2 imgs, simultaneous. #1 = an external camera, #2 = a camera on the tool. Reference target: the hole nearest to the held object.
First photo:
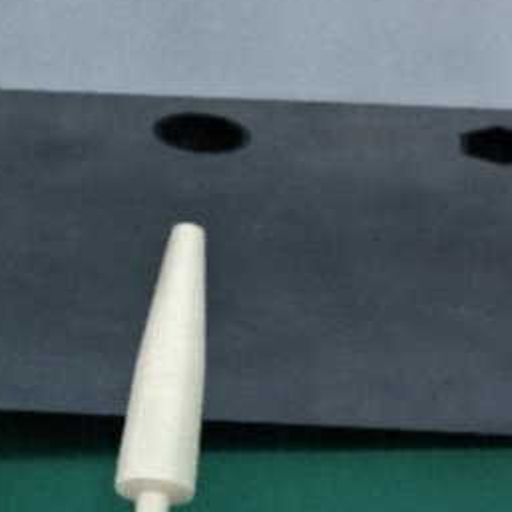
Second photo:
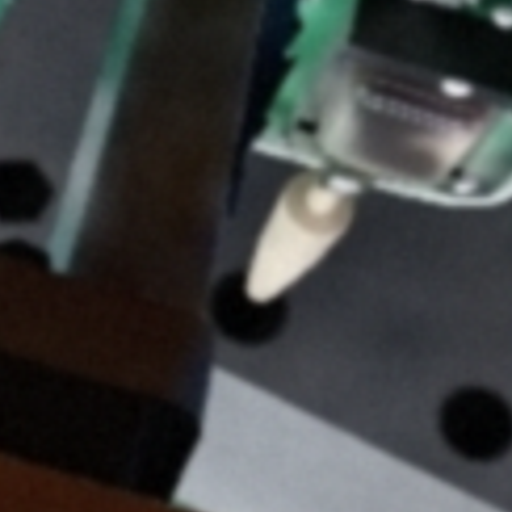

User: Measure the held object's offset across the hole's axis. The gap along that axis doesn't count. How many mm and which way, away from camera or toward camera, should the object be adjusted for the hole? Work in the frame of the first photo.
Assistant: 2.0 mm away from the camera.

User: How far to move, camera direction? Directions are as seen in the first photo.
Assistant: 2.0 mm away from the camera.
